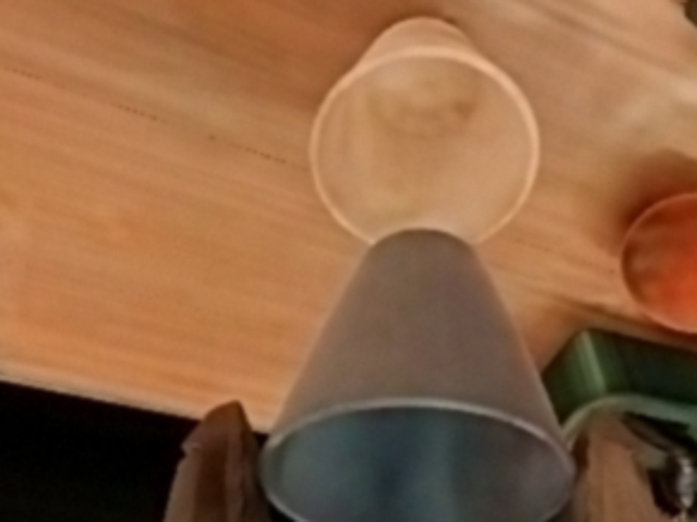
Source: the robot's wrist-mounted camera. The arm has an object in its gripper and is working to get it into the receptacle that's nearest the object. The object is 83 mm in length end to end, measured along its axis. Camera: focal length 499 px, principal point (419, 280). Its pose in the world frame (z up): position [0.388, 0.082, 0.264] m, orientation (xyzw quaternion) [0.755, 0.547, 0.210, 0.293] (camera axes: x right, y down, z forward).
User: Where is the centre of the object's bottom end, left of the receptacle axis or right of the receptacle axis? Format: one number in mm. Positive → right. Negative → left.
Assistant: -1.3

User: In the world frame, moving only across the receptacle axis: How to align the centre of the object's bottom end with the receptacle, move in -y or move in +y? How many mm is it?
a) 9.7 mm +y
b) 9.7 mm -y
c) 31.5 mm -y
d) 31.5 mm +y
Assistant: a

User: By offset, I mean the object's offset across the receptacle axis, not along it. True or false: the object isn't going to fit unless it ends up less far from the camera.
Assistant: True

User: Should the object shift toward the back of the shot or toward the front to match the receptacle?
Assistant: Toward the front

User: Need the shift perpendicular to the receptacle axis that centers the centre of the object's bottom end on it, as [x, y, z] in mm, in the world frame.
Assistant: [-26.4, 9.7, 0.0]

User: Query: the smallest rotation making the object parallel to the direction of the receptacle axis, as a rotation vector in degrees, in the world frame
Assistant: [-1, 0, 0]

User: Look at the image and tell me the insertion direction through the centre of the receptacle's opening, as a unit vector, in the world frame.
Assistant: [0.00, 0.00, -1.00]
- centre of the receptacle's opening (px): (424, 168)
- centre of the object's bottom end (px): (421, 277)
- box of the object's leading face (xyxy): [359, 225, 484, 320]
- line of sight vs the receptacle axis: 30°
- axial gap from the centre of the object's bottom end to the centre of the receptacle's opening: 32.5 mm
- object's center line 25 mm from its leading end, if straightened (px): (421, 325)
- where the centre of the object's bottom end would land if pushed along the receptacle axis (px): (421, 226)
